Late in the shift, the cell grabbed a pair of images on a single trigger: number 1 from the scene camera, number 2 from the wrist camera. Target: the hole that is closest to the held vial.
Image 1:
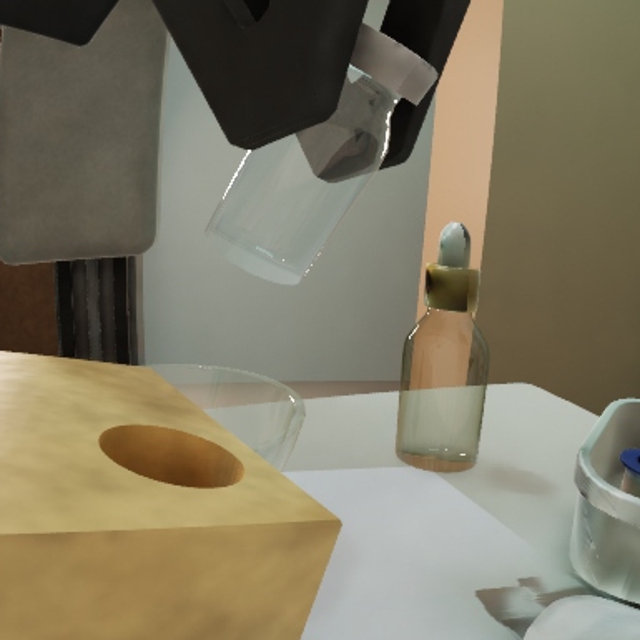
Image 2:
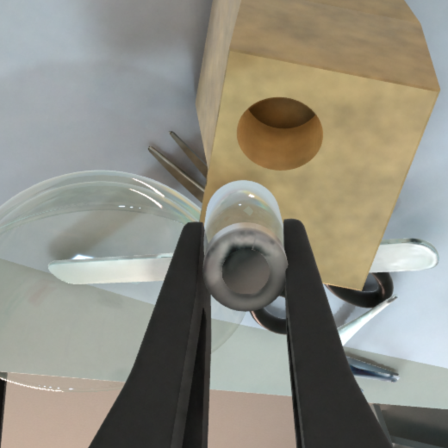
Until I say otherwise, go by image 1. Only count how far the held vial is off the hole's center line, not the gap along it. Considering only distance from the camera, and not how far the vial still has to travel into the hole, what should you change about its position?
Move it closer to the camera

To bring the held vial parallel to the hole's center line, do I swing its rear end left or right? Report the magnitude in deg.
11° left

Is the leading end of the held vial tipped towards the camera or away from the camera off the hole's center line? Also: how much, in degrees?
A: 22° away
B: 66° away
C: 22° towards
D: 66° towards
A
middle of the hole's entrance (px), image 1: (172, 453)
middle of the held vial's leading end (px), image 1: (255, 251)
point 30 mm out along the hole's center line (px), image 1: (232, 244)
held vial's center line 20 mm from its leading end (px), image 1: (330, 131)
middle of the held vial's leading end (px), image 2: (242, 216)
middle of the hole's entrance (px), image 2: (279, 135)
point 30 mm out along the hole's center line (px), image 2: (272, 209)
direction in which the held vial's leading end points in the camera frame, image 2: [-0.01, -0.22, 0.98]
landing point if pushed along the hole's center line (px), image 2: (253, 141)
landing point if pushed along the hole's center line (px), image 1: (198, 445)
